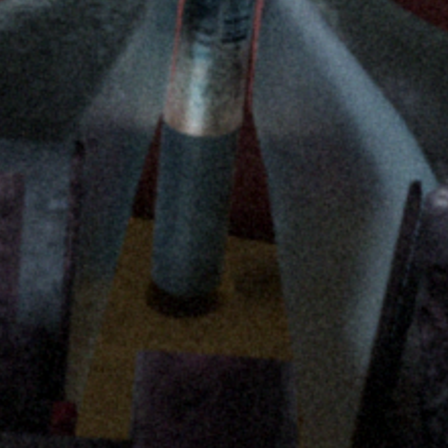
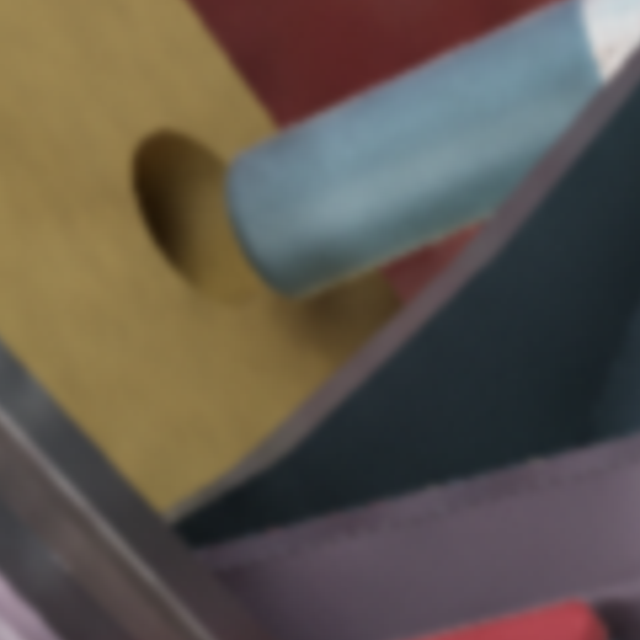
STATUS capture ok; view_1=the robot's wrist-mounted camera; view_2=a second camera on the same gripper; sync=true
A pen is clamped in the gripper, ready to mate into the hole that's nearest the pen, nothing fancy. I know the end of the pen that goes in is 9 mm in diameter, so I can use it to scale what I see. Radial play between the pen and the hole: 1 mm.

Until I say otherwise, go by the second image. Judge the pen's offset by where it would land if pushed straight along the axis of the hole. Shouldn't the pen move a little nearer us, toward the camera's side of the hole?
No

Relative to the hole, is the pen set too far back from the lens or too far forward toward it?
Too far forward toward the lens, 3.3 mm.

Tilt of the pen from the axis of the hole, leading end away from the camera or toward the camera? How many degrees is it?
Toward, 7°

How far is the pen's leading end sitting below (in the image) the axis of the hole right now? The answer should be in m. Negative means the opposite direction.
0.0023

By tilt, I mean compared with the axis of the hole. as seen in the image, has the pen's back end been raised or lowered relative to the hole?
it's been lowered.

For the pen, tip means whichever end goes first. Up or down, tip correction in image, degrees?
Down 8°
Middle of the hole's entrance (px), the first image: [189, 291]
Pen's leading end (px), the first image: [186, 279]
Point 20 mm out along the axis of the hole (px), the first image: [172, 152]
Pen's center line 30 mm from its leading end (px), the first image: [208, 57]
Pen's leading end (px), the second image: [260, 229]
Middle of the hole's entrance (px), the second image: [202, 217]
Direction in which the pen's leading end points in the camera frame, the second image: [-0.89, 0.42, 0.17]
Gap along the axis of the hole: 0.0045 m
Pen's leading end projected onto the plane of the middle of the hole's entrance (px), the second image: [198, 269]
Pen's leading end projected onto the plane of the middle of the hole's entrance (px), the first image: [189, 310]

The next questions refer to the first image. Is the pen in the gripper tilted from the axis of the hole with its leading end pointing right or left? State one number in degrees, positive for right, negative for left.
-11

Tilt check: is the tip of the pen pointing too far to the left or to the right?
left
